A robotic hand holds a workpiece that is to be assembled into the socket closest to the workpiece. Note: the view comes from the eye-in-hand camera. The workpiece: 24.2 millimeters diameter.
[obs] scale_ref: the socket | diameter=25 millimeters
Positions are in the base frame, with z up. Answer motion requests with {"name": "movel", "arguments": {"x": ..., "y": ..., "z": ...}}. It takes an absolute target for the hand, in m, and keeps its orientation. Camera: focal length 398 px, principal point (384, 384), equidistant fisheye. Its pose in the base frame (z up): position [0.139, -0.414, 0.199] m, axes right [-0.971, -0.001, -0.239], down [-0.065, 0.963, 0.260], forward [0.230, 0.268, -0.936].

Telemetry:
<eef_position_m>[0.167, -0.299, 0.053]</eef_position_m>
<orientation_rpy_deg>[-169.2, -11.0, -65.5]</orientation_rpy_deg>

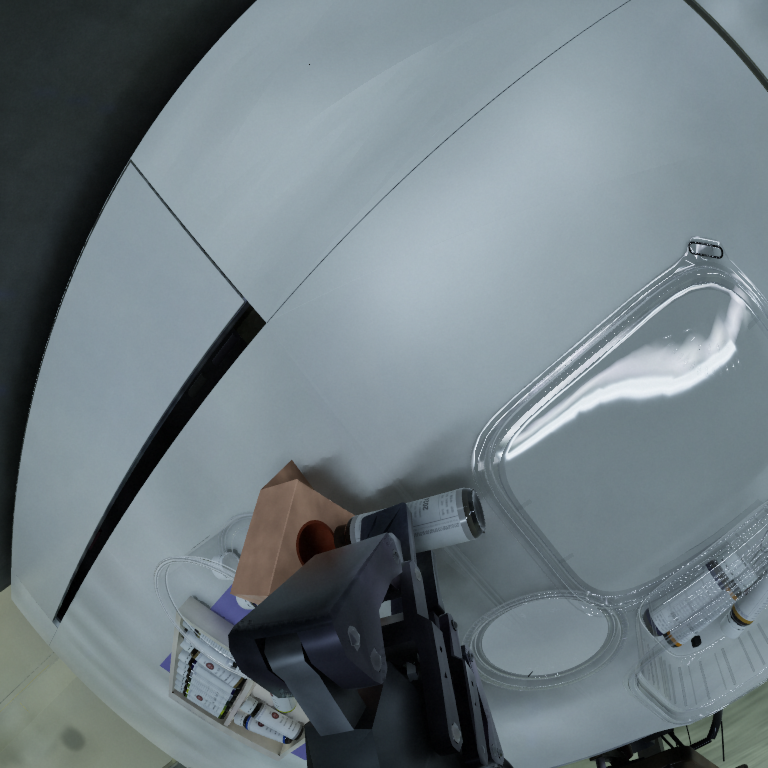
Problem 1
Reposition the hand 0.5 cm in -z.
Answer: {"name": "movel", "arguments": {"x": 0.167, "y": -0.299, "z": 0.048}}
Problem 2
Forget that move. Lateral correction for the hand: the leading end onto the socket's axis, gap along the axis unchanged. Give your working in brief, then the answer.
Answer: Now at [0.167, -0.299, 0.053]
Move by [0.005, -0.005, 0.011]
x: 0.167 + 0.005 = 0.172
y: -0.299 - 0.005 = -0.304
z: 0.053 + 0.011 = 0.064
Final answer: {"name": "movel", "arguments": {"x": 0.172, "y": -0.304, "z": 0.064}}
